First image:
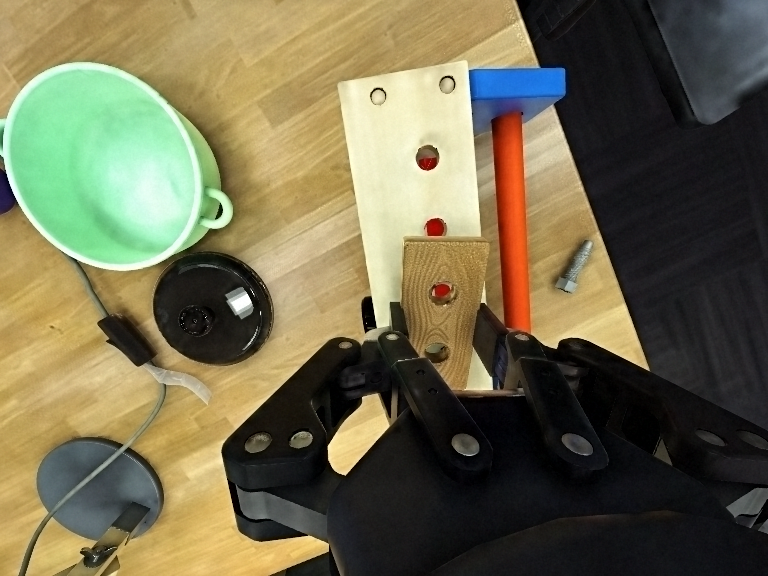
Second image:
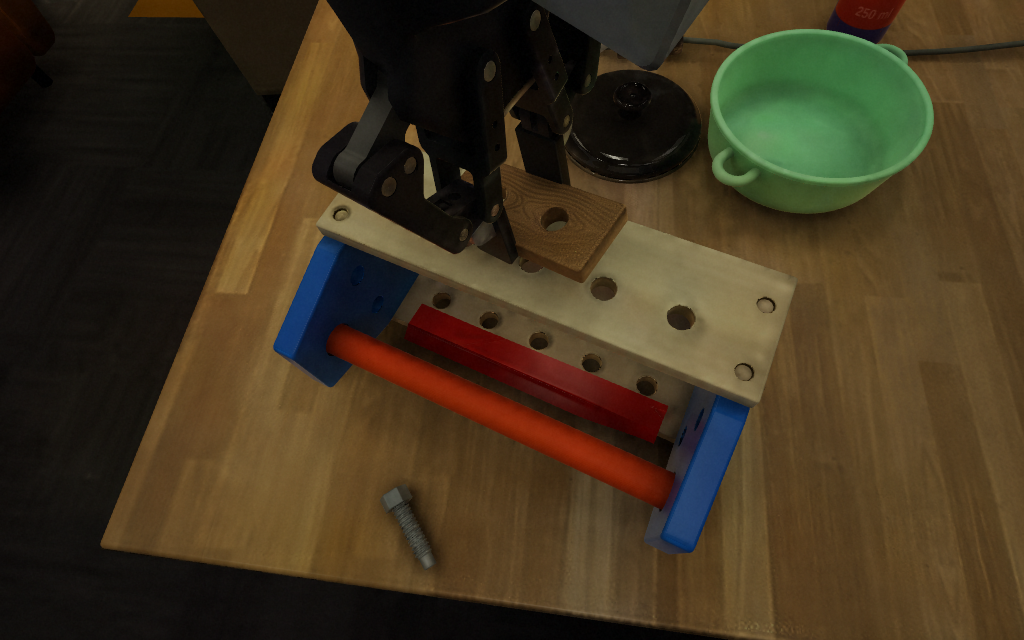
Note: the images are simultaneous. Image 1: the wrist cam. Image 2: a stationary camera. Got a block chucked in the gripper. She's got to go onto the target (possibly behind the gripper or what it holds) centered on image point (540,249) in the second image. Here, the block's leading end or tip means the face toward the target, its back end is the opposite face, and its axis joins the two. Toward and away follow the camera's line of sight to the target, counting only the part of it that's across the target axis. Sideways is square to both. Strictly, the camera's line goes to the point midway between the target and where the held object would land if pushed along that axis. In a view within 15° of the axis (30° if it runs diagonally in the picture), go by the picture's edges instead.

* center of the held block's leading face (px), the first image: [435, 315]
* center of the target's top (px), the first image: [428, 295]
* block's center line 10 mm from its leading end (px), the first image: [438, 324]
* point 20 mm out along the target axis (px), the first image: [433, 304]
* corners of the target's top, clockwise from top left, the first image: [335, 81], [468, 57], [499, 458], [399, 469]
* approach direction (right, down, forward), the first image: [0.02, -0.22, 0.98]
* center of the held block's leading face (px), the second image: [528, 220]
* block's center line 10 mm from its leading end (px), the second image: [523, 207]
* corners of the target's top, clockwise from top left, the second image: [378, 135], [800, 277], [760, 404], [313, 224]
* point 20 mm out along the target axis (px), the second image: [539, 227]
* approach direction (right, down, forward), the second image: [0.08, 0.41, 0.91]
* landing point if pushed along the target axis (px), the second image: [531, 246]
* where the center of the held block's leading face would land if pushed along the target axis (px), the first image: [430, 303]

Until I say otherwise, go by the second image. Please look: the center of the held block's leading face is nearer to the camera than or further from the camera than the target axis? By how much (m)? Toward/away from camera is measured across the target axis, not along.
further, 0.0023 m

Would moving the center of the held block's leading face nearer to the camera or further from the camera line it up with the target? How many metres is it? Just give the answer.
nearer, 0.0023 m

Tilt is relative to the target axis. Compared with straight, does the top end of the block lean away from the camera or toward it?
away

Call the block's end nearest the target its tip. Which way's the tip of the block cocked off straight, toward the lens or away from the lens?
Toward

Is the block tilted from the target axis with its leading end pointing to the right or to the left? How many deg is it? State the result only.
right, 11°

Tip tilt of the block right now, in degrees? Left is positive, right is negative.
-11°

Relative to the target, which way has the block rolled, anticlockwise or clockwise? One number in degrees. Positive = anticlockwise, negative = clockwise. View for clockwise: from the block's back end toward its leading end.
-9

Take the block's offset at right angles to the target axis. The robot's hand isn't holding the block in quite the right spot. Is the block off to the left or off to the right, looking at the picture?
It's off to the left.

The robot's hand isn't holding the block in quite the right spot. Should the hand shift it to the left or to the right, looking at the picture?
It should shift it to the right.
